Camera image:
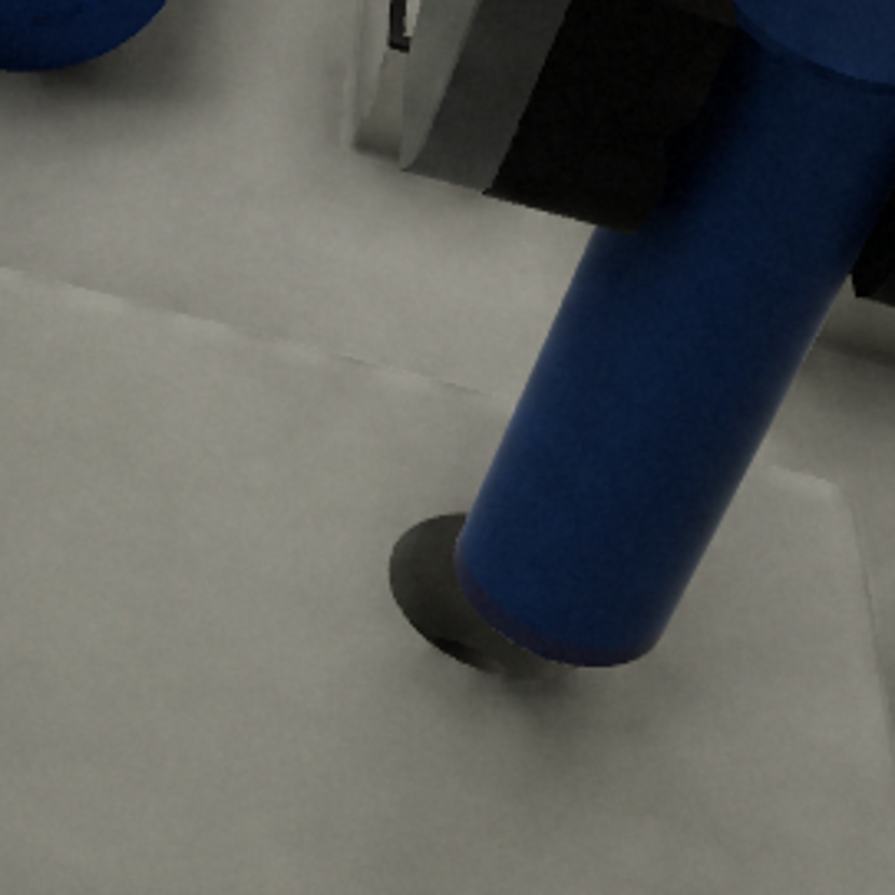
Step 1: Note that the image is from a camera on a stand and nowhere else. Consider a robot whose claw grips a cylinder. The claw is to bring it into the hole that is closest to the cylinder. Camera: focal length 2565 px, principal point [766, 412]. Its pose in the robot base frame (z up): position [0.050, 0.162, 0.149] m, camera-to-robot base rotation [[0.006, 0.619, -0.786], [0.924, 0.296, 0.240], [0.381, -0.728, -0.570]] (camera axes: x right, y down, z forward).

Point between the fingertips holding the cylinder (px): [727, 229]
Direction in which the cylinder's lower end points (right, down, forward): [-0.38, 0.73, 0.57]
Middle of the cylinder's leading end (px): [559, 588]
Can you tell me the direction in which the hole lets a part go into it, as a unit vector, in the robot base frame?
[0.00, 0.00, -1.00]
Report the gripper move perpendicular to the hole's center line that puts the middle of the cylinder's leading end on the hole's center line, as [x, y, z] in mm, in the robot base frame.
[-6.9, -2.3, 0.0]
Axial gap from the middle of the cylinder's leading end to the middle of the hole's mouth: 8 mm
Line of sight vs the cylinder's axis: 50 degrees
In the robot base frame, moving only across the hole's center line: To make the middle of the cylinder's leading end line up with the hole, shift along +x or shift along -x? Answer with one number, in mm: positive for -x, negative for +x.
7
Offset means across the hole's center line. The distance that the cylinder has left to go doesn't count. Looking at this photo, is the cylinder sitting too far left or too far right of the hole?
It's sitting too far right.
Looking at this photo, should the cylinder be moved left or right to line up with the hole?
It should be moved left.
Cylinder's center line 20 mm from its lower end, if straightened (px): [660, 381]
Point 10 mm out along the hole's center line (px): [543, 498]
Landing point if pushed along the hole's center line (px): [521, 666]
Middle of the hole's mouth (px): [498, 592]
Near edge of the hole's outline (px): [464, 662]
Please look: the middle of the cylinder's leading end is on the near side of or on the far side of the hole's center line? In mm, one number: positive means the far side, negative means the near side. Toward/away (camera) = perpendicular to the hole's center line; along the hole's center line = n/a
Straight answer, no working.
-6
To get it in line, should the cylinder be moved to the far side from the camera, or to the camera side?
To the far side from the camera, 6 mm.
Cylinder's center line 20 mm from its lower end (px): [660, 380]
